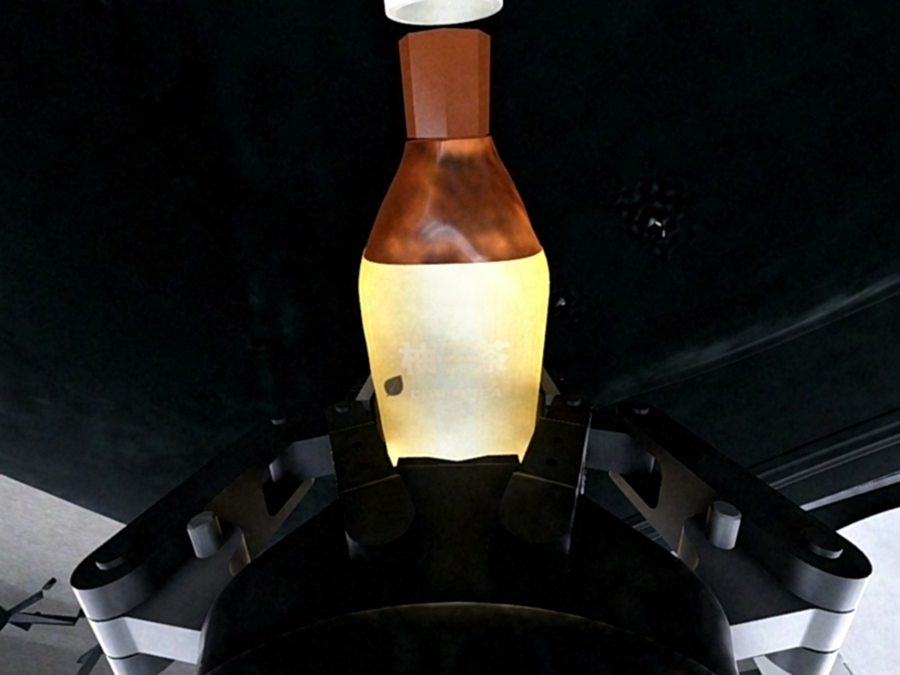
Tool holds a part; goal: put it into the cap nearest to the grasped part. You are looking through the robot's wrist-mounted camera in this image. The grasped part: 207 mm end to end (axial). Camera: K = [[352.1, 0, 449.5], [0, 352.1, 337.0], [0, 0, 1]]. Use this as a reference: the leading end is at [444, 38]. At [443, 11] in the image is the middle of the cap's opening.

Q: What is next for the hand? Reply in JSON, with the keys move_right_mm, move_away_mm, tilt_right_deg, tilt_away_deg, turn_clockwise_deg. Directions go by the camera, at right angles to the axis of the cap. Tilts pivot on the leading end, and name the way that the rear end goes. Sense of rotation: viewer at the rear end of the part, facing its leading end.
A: {"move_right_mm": 0.2, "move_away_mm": 1.5, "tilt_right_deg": 1, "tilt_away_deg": 1, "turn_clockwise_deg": 0}
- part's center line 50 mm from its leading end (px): [452, 234]
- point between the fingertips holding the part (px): [457, 383]
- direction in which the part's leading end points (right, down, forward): [-0.04, -0.85, -0.52]
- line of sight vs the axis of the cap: 79°
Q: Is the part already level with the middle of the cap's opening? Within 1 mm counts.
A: no
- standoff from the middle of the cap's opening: 5 mm
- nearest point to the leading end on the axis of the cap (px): [445, 39]
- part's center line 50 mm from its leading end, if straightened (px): [453, 234]
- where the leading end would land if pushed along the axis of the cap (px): [442, 10]
